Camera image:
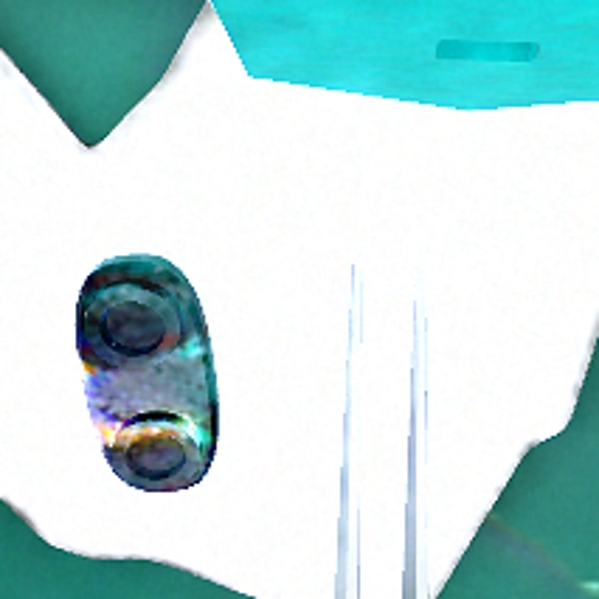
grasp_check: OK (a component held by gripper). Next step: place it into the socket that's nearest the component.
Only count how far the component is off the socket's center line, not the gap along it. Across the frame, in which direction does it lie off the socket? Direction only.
left
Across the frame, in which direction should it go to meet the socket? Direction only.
right
